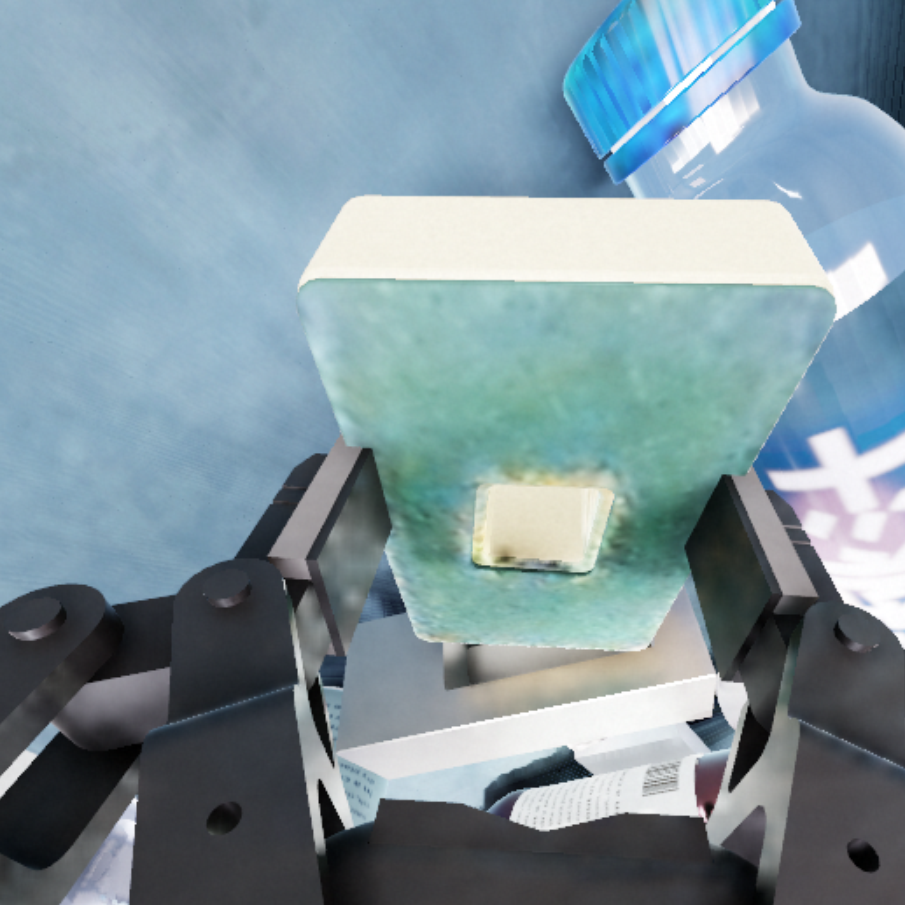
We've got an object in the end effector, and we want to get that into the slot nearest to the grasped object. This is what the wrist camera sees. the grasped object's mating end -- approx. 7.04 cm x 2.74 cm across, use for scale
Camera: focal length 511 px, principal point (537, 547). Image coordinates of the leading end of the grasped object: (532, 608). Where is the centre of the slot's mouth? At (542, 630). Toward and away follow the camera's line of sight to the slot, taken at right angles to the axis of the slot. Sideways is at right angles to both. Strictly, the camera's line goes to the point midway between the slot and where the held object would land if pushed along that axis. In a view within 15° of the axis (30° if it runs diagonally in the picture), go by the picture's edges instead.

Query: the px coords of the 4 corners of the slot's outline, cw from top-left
(443, 617), (636, 573), (657, 645), (443, 691)
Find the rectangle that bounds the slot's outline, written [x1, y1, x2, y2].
[443, 573, 657, 691]
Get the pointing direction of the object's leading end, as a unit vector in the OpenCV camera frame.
[-0.05, 0.58, 0.81]
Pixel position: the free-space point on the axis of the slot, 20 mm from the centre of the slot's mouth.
(528, 601)
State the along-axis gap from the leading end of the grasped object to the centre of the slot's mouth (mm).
15.0 mm
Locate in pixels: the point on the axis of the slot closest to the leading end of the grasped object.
(532, 609)
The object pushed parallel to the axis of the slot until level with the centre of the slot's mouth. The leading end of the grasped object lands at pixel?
(542, 629)
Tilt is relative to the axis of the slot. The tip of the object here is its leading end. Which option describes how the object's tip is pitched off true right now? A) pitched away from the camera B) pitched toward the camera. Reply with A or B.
A
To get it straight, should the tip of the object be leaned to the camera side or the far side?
Lean it 7° to the camera side.
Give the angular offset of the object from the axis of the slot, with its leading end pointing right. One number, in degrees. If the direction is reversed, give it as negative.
-14
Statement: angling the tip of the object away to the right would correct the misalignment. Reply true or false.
true
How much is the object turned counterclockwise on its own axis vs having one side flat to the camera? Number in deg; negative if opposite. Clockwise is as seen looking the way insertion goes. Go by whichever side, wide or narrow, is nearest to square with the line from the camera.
2
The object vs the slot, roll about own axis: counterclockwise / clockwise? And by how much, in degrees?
Clockwise, 9°
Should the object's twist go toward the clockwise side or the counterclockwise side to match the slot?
counterclockwise
